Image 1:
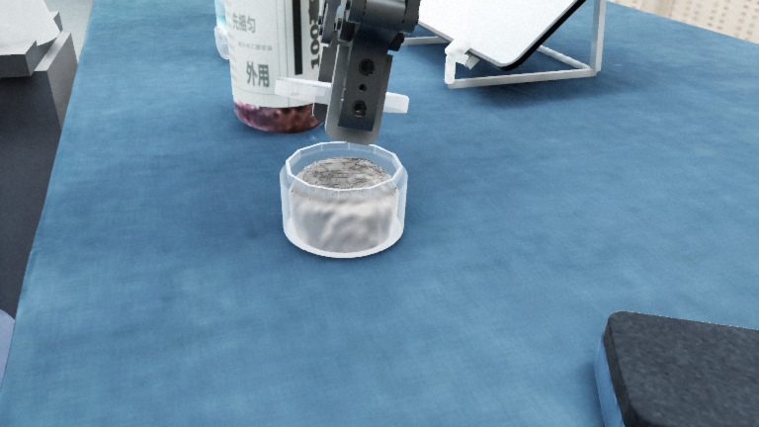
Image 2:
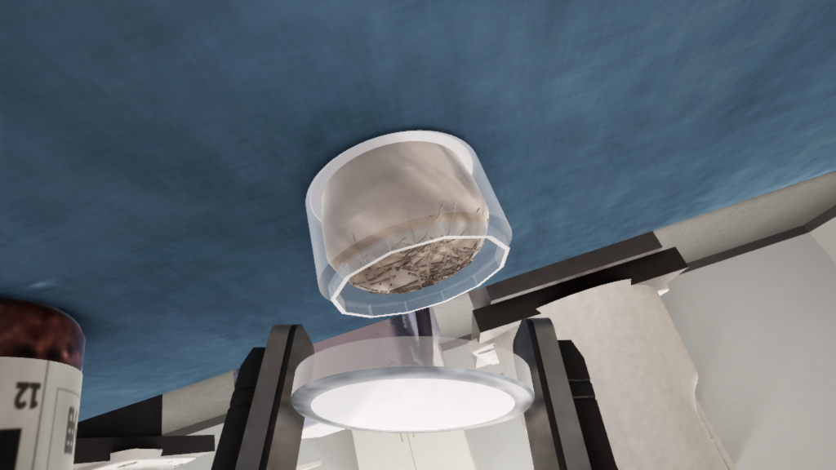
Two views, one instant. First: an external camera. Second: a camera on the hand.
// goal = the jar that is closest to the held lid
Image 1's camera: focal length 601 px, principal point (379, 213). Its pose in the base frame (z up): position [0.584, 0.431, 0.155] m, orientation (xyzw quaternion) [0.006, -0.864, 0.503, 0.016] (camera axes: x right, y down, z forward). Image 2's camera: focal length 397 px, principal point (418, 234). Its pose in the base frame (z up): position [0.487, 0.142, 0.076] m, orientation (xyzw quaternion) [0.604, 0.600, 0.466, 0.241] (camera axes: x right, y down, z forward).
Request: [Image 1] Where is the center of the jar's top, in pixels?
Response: (344, 163)

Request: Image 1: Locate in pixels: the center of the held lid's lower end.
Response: (341, 102)

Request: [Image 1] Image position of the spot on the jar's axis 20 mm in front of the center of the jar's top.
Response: (344, 123)

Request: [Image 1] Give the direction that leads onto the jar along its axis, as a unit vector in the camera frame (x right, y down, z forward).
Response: [-0.03, 0.87, 0.49]

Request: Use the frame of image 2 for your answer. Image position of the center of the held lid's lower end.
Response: (413, 381)

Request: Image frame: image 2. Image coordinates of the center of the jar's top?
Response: (422, 282)

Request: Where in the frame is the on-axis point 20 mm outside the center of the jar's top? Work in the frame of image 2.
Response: (442, 346)

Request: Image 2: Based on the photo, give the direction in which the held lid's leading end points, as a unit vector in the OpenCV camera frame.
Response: [-0.01, -0.80, 0.60]

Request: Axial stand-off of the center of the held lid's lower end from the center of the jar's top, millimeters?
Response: 26.6 mm

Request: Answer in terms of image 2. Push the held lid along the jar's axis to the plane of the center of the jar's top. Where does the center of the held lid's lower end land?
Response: (389, 291)

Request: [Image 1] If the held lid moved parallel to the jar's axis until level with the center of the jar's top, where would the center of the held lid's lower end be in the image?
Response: (341, 154)

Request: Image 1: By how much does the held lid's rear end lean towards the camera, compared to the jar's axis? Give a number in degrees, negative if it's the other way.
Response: -16

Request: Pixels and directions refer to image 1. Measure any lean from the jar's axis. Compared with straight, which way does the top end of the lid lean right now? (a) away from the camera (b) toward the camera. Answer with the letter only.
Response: a

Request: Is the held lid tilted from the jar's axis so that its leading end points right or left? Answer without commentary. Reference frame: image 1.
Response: left

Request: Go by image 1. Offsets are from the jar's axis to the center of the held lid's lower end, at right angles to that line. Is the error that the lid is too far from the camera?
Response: Yes

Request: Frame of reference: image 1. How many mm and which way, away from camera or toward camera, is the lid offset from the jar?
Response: 10.4 mm away from the camera.
